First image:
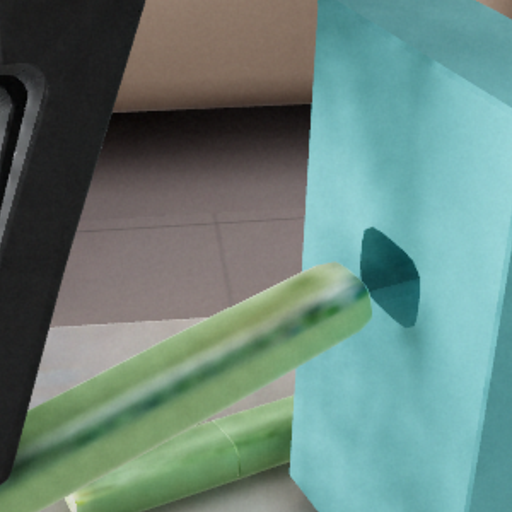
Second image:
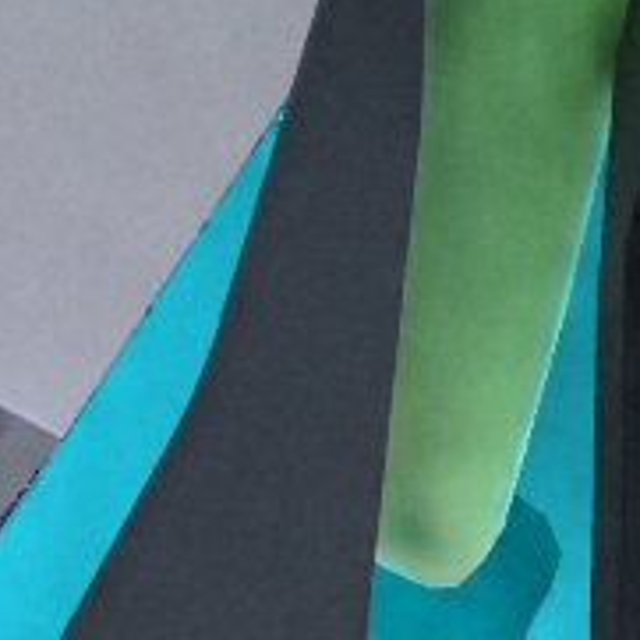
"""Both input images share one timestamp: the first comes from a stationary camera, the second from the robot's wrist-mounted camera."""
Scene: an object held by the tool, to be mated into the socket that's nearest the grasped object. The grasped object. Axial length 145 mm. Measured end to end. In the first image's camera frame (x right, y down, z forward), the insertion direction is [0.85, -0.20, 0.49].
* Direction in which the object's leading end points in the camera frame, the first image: [0.83, -0.42, 0.37]
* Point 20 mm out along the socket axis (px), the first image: (290, 303)
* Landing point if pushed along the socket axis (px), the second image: (408, 550)
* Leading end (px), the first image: (356, 287)
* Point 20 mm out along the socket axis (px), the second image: (424, 482)
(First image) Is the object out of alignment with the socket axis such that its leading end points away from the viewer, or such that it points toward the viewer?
Toward
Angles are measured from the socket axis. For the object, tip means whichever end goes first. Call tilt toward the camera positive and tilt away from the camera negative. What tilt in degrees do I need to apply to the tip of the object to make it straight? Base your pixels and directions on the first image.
-7.7°
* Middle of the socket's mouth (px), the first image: (389, 277)
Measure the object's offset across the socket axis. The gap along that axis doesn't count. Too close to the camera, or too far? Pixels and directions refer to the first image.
Too close.
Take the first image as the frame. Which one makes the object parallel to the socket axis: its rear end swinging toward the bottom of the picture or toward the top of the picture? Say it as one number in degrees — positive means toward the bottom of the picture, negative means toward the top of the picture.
-12.5
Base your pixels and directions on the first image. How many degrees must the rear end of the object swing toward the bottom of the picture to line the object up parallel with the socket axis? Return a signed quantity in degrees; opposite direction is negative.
-12.5
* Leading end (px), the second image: (406, 524)
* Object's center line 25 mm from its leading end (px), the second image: (438, 347)
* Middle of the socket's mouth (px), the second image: (427, 552)
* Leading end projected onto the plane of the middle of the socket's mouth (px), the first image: (393, 278)
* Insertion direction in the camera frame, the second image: [0.00, 0.48, 0.88]
